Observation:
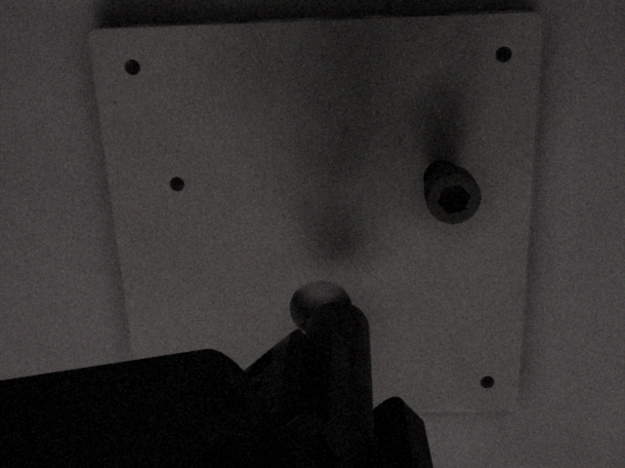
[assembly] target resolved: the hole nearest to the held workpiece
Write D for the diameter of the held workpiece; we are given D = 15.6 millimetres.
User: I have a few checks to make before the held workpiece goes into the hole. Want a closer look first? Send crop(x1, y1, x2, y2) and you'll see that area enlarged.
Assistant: crop(230, 220, 400, 390)
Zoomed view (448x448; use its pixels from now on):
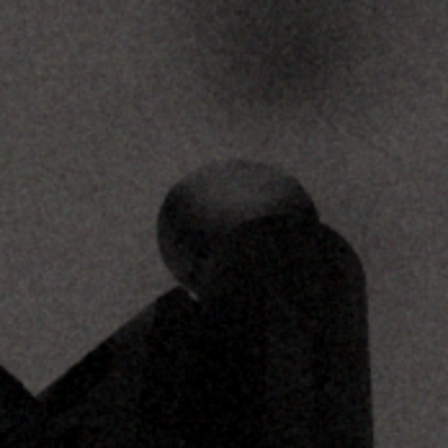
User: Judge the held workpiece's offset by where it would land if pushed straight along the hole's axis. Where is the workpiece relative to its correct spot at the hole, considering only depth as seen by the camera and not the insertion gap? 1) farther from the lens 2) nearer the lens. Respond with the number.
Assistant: 2
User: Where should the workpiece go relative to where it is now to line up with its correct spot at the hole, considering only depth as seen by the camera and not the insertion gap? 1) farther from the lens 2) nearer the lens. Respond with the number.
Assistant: 1
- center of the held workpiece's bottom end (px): [283, 286]
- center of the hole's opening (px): [238, 233]
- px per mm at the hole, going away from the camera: 8.8
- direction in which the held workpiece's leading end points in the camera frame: [0.05, -0.35, 0.93]
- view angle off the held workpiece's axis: 28.1°
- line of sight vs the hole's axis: 25.7°
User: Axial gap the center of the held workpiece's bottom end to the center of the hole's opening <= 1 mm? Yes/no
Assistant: no
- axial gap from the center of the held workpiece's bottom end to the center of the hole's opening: 19 mm
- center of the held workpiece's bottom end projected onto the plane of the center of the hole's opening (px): [284, 203]
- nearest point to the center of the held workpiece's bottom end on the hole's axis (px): [233, 318]
